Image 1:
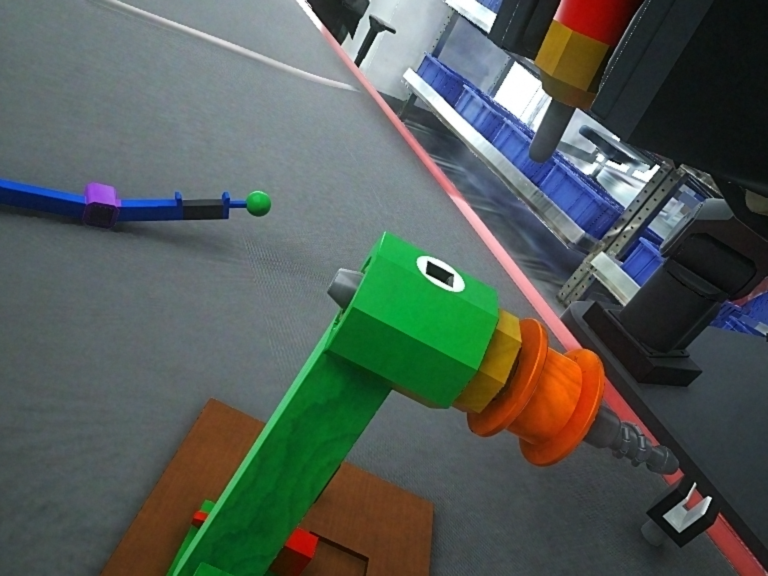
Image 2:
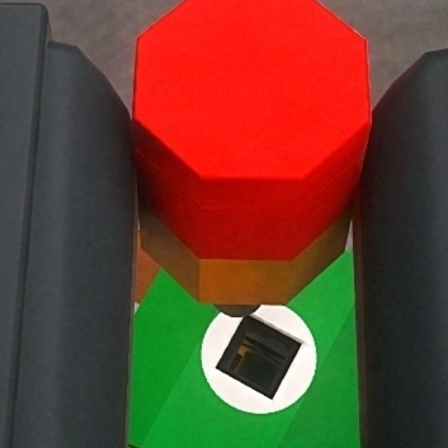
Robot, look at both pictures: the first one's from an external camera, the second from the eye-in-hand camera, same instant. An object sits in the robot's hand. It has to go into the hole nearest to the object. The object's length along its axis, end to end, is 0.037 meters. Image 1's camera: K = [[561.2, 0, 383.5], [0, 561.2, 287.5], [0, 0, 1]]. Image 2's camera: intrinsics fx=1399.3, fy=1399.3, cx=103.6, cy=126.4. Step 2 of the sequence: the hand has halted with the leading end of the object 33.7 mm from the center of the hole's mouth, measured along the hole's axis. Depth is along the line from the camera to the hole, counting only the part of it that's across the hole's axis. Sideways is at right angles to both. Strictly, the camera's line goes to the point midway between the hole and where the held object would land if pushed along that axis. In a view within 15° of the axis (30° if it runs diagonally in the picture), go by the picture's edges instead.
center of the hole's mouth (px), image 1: (440, 273)
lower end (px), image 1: (536, 160)
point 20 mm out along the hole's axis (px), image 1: (486, 204)
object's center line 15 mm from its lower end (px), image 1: (571, 89)
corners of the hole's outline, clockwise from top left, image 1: (429, 260), (453, 273), (452, 286), (427, 273)
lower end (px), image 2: (236, 300)
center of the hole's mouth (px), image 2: (259, 355)
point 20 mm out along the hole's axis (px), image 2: (267, 315)
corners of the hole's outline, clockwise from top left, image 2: (247, 315), (298, 344), (270, 395), (218, 366)
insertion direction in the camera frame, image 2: [0.06, 0.35, 0.93]
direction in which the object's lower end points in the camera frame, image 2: [0.05, 0.52, 0.85]
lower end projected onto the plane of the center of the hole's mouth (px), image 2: (228, 370)
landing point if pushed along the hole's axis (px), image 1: (452, 284)
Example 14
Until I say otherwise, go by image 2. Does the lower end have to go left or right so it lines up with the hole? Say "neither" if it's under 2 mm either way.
right
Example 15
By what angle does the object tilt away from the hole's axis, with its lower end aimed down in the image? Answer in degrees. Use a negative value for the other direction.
10.7
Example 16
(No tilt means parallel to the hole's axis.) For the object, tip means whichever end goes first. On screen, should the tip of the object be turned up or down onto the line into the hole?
up
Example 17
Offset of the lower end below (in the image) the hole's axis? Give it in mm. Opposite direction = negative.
1.7
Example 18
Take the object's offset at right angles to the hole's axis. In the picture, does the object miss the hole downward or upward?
It misses downward in the picture.
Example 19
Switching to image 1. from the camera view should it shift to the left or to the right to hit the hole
to the left
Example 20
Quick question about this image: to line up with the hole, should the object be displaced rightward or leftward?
It should be displaced leftward.
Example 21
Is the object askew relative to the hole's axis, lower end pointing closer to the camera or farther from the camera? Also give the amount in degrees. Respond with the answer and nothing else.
7.0 degrees farther
